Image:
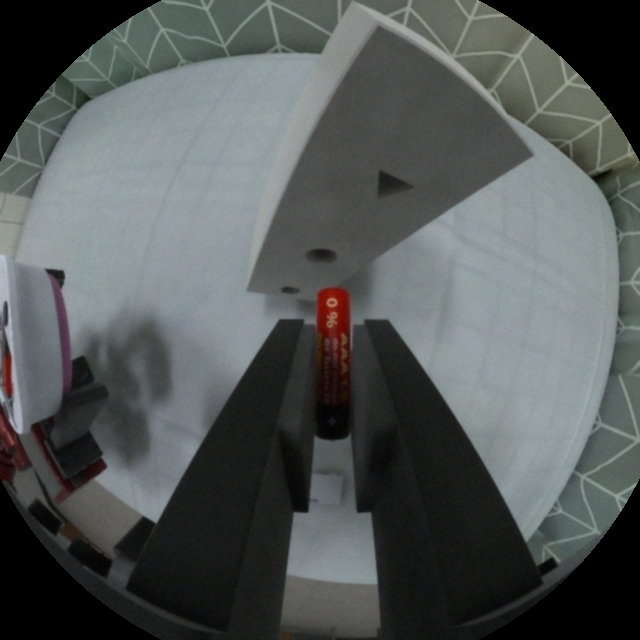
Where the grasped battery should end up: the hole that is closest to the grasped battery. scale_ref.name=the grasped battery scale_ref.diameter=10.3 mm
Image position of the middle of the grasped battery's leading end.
(333, 291)
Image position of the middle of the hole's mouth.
(321, 256)
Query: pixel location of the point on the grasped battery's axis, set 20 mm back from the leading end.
(333, 357)
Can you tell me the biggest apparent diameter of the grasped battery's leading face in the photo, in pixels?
33
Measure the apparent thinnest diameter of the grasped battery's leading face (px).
11
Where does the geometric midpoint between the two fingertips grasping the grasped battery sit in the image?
(333, 368)
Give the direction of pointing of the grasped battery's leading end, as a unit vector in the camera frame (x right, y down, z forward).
[0.01, -0.97, 0.23]
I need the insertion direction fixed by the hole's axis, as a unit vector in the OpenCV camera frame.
[0.03, -0.98, 0.22]
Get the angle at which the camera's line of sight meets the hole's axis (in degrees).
63
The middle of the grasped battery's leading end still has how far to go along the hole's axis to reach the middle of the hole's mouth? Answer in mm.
12 mm
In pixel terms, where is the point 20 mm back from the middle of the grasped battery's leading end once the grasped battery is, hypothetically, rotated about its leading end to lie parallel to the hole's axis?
(331, 357)
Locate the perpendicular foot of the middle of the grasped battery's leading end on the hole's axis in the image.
(319, 291)
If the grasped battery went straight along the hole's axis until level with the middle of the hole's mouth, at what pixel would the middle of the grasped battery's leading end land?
(334, 256)
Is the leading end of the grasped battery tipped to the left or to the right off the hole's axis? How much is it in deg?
1° left
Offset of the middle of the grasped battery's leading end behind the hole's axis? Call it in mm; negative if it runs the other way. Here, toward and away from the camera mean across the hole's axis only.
-1
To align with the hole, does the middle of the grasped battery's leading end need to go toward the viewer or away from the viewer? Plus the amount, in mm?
1 mm away
